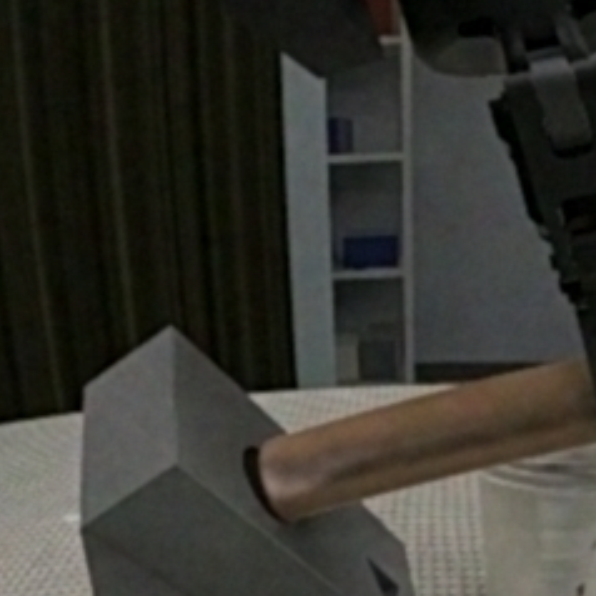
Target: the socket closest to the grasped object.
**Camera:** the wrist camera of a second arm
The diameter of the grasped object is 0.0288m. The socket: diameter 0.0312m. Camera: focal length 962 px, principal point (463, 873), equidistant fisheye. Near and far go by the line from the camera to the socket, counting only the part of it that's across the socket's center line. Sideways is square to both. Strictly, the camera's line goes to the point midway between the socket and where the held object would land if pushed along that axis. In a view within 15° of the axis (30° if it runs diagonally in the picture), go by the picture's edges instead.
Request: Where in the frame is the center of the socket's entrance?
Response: (269, 485)
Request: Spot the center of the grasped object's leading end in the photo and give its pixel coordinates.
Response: (276, 481)
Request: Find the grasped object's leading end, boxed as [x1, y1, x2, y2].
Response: [256, 441, 294, 521]
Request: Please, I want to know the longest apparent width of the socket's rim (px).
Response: 90 px
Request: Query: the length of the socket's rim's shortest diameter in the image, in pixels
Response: 35 px
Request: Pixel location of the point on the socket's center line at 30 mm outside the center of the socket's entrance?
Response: (344, 444)
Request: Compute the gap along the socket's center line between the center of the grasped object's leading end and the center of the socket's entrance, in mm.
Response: 2.9 mm
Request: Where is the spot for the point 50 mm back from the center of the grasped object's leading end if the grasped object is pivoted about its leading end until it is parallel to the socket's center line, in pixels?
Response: (404, 411)
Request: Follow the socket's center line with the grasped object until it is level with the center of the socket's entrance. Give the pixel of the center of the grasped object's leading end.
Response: (269, 485)
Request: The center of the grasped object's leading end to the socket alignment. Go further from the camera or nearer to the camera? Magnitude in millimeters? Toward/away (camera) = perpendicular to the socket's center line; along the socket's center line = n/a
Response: Hard to tell from this view: somewhere between 2.0 mm nearer and 8.0 mm further. I'd look again from closer, or from another side.
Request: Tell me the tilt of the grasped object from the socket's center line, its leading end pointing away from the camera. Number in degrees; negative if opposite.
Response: 0
